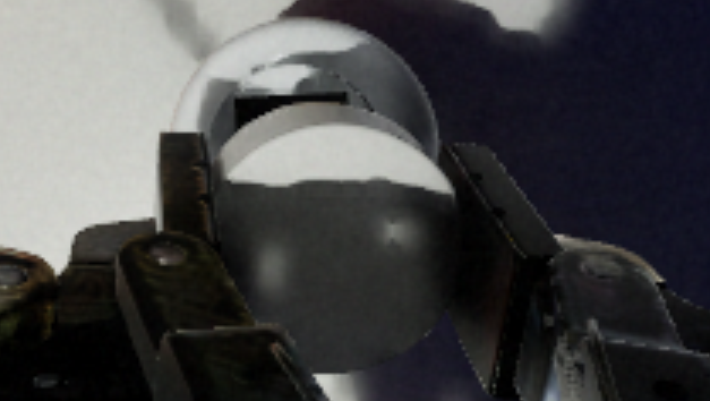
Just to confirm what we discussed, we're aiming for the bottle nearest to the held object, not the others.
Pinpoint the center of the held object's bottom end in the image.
(313, 211)

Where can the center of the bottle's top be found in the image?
(293, 150)

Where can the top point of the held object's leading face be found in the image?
(318, 101)

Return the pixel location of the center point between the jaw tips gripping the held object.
(313, 193)

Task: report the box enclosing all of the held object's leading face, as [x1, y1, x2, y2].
[199, 101, 427, 314]

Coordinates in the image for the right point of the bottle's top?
(381, 150)

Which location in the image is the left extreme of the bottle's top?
(207, 150)

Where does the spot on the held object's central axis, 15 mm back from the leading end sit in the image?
(330, 249)

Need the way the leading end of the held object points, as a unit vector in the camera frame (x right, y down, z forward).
[0.00, -0.27, 0.96]

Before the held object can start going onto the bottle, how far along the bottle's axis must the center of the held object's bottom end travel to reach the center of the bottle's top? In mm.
Can't tell exactly when looking along the axis: probably 17 to 38 mm. A look from the side would help.

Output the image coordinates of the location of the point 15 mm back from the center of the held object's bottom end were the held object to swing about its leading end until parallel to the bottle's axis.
(309, 217)

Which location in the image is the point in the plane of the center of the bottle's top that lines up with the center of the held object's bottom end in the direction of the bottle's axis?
(320, 202)

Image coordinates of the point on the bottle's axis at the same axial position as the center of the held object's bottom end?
(282, 151)

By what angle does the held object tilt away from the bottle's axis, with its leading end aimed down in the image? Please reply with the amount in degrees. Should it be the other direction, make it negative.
-18

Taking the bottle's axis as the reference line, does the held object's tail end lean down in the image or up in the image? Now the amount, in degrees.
Down, 18°

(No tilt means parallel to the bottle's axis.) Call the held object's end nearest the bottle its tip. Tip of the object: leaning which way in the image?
Left

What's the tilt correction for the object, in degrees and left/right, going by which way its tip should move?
11° right

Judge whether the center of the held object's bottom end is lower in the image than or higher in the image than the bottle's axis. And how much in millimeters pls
Lower, 9.5 mm

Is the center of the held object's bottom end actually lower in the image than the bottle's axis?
Yes
